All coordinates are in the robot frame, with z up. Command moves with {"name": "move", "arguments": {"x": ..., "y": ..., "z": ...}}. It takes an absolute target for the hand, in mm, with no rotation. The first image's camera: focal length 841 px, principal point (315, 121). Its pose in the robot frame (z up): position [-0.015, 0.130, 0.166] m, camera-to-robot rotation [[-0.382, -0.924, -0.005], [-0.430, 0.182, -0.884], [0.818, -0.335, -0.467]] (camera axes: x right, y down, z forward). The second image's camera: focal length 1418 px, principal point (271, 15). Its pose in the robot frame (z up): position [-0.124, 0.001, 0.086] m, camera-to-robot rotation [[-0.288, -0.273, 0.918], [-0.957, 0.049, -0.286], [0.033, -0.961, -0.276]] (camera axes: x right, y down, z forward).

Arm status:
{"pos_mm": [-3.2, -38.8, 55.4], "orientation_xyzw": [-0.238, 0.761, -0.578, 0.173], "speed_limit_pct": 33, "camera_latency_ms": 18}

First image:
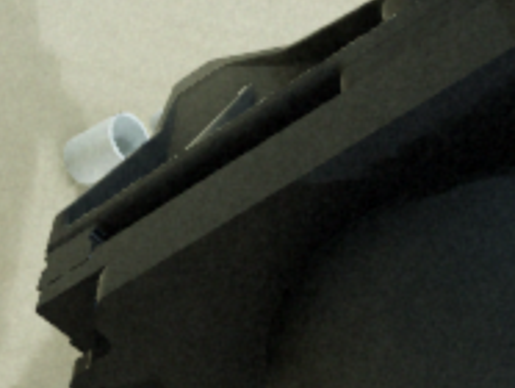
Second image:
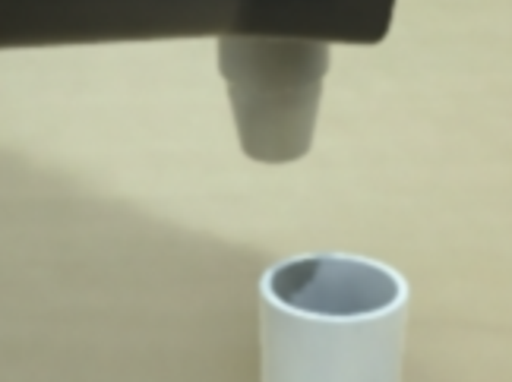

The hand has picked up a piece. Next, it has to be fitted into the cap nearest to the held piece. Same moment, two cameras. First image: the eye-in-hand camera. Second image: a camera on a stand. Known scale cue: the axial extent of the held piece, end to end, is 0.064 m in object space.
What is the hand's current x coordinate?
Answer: -3.2 mm
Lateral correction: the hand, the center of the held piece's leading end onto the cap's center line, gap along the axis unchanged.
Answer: {"name": "move", "arguments": {"x": -2.6, "y": -45.7, "z": 55.4}}
